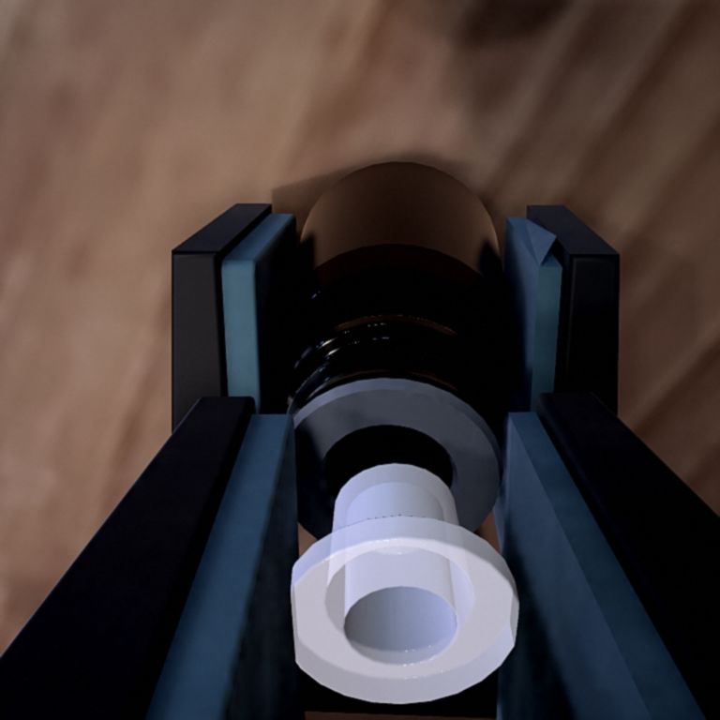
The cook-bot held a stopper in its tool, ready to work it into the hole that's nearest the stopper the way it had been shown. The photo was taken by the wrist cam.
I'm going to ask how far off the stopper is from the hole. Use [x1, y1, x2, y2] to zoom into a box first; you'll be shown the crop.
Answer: [240, 340, 600, 700]
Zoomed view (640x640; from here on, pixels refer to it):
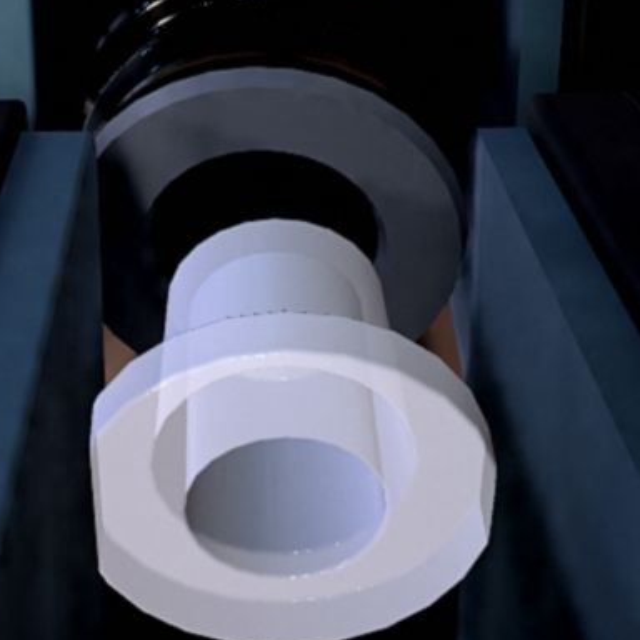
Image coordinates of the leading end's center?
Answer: (274, 301)
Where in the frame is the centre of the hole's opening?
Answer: (263, 250)
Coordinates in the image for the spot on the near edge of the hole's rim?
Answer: (267, 154)
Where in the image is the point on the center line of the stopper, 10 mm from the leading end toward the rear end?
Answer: (283, 465)
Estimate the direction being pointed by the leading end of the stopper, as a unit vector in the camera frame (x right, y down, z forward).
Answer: [0.00, -0.52, 0.85]
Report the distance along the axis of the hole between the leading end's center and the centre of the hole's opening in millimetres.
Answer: 1.7 mm
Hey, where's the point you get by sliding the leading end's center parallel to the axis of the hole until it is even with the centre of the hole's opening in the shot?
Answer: (275, 278)
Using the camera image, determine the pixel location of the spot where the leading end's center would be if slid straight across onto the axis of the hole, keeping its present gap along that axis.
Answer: (262, 273)
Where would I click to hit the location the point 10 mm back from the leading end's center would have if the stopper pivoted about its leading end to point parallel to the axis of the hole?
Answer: (269, 464)
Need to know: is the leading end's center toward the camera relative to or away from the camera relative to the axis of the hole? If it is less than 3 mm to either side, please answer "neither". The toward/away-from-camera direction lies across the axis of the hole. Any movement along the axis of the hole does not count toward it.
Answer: neither
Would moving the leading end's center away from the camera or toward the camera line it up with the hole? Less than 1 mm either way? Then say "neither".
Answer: Toward
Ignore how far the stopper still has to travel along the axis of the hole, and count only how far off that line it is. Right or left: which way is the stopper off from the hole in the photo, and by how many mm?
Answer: Right, 0.6 mm
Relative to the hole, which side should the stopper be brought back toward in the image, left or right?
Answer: Left
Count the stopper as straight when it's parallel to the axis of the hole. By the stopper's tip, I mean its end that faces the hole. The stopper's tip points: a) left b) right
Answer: a
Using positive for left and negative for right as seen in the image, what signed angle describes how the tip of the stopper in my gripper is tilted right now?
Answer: 3°
